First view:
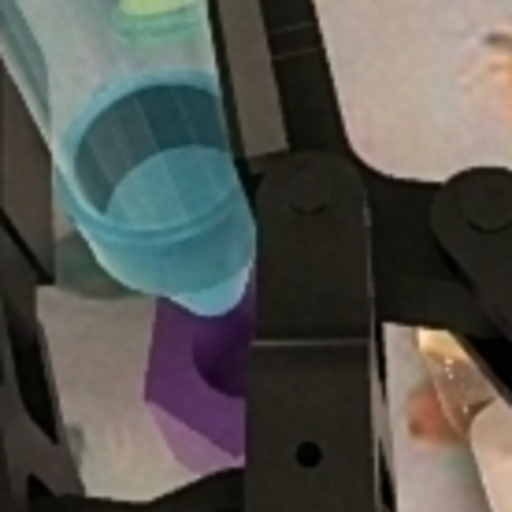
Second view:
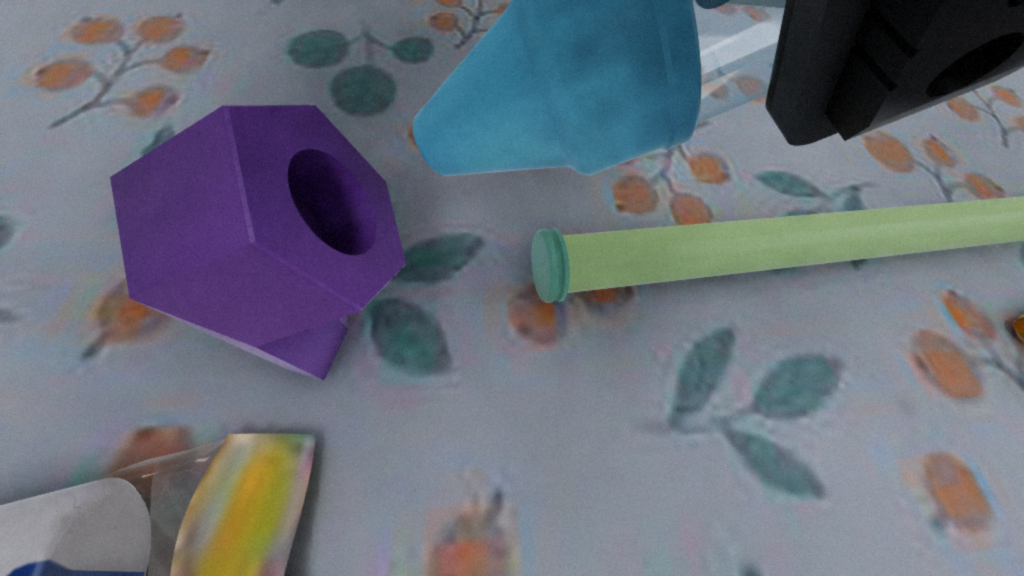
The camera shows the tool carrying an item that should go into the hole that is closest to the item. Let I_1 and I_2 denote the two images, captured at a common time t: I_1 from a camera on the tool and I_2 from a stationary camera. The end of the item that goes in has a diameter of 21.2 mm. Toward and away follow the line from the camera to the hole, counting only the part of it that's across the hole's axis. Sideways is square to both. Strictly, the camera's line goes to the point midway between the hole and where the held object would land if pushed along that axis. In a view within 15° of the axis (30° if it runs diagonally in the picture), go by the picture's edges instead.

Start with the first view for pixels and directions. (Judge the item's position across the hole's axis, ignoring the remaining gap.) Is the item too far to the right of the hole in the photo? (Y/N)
N
